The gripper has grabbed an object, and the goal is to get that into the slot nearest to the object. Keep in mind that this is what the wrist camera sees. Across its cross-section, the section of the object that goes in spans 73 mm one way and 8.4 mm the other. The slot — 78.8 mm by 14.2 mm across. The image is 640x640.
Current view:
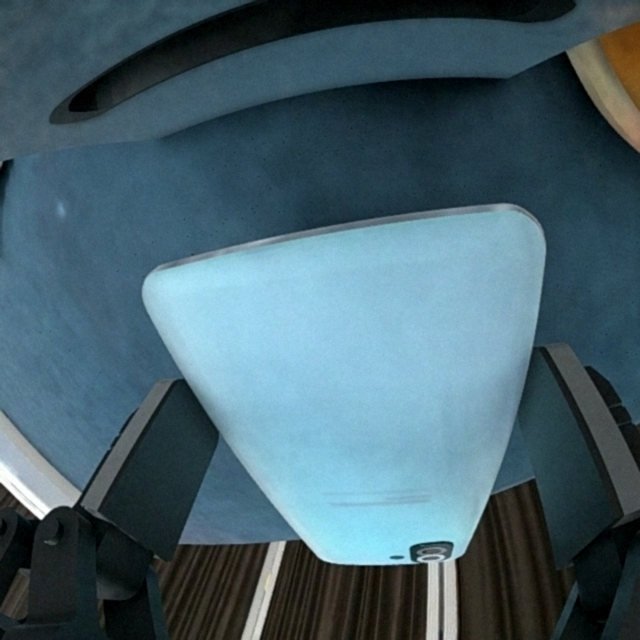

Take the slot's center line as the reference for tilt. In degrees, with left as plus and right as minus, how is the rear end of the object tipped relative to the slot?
-5°
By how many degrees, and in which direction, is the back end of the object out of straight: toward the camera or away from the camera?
5°, away from the camera
